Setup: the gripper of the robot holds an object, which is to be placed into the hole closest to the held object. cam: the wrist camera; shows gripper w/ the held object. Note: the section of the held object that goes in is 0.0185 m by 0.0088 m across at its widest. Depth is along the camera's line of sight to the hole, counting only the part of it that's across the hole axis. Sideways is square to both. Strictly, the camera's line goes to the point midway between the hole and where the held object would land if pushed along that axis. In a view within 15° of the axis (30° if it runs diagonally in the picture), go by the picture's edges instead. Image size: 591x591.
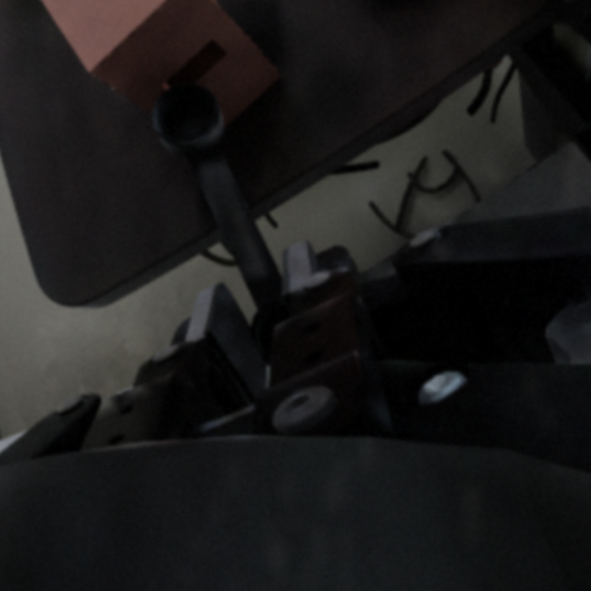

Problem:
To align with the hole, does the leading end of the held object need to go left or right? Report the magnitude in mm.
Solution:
Right, 8.6 mm
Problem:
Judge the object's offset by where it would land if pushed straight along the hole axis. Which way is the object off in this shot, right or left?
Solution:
It's off to the left.
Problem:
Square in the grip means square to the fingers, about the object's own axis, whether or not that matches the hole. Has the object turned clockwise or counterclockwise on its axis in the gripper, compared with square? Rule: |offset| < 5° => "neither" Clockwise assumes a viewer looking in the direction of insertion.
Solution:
Clockwise
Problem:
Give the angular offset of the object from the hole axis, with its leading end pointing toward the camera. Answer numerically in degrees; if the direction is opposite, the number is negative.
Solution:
4
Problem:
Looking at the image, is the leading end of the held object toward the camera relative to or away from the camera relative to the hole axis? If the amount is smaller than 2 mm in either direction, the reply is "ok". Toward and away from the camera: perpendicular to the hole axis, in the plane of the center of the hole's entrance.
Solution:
Toward
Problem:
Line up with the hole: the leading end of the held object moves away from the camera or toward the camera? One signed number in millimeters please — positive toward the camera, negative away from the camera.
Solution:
-8.1
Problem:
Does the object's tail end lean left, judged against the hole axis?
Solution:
Yes
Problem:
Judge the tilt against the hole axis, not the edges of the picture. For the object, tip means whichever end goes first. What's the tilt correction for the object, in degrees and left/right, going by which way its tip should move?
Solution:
10° left
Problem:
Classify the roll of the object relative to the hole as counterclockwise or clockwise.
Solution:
Clockwise
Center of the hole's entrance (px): [194, 69]
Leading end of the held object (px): [175, 93]
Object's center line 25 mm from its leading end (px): [211, 167]
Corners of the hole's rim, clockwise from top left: [161, 86], [212, 38], [227, 53], [178, 98]
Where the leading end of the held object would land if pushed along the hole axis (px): [161, 75]
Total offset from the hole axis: 11.8 mm
